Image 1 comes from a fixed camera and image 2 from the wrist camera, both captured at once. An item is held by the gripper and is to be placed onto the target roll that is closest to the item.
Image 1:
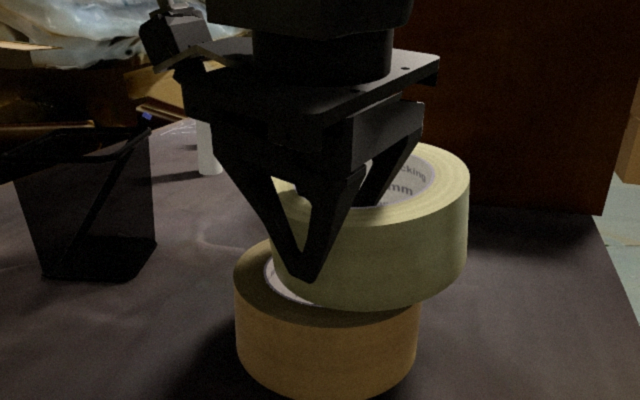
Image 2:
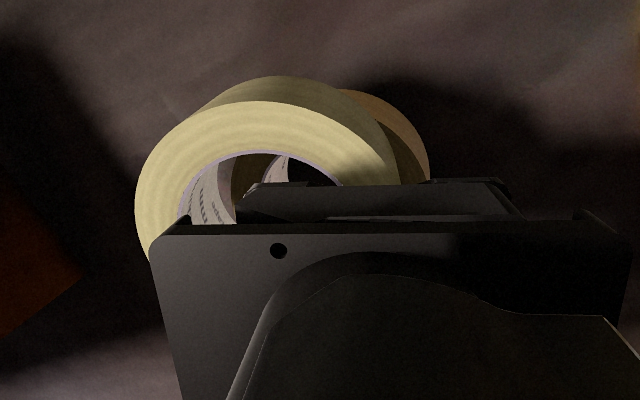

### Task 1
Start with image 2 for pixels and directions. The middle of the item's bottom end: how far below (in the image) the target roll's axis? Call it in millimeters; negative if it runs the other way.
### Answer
-15
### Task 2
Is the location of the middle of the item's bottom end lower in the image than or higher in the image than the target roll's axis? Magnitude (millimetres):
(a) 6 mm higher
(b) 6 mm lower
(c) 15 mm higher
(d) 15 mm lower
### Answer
c
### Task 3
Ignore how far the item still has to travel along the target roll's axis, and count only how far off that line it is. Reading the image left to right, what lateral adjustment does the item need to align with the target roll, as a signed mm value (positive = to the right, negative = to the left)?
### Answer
+17 mm
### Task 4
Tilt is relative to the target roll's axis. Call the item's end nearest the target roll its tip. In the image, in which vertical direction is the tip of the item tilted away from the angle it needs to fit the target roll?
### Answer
Up
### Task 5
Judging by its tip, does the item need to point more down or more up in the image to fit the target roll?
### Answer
down
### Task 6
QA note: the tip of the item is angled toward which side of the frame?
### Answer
Left
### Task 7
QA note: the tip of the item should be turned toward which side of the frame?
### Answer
Right
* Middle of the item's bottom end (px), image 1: (367, 249)
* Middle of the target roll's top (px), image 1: (328, 269)
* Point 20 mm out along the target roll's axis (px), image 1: (329, 239)
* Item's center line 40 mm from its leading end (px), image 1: (363, 188)
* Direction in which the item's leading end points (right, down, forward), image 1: [0.10, 0.89, 0.45]
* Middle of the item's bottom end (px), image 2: (287, 187)
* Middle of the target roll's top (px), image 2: (325, 207)
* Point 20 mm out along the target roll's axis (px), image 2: (316, 224)
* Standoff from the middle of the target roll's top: 13 mm
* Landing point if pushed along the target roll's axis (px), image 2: (294, 179)
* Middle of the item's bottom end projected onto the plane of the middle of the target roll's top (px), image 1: (366, 268)
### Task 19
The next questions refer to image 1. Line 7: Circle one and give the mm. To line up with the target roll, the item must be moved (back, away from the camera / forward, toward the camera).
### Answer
Forward, toward the camera, 5 mm
